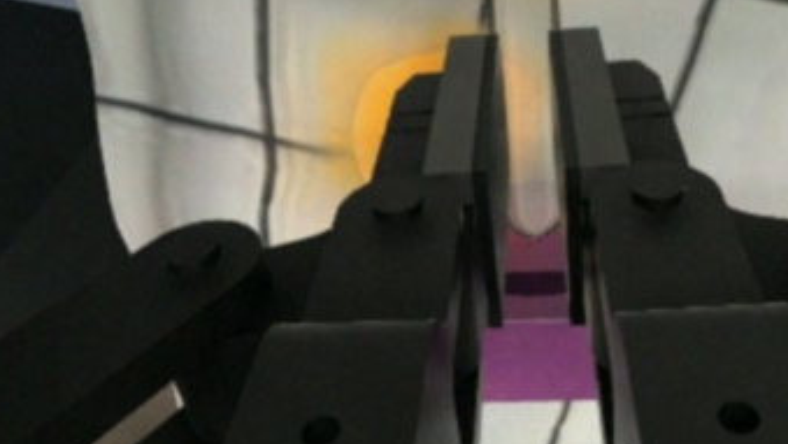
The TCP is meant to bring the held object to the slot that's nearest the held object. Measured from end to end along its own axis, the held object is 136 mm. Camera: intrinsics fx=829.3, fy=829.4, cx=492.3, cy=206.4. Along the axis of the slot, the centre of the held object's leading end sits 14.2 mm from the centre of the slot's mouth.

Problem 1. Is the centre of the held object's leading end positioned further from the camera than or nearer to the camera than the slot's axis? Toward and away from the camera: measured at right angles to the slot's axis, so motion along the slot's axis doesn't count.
Nearer

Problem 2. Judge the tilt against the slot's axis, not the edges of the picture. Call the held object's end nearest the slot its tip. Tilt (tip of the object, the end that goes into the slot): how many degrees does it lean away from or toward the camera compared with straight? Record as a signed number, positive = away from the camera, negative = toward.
-13°

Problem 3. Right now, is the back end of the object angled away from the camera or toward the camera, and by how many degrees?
Away from the camera, 13 degrees

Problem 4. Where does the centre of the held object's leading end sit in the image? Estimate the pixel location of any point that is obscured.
(535, 237)

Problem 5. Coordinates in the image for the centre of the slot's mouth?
(537, 283)

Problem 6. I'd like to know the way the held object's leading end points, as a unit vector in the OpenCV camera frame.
[0.07, 0.92, 0.40]

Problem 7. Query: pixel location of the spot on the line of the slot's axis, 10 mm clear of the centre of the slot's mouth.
(535, 238)

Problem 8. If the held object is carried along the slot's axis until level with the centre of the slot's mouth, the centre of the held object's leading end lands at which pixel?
(538, 304)

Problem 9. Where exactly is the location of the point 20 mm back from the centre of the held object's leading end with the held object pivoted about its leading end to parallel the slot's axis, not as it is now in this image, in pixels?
(530, 128)
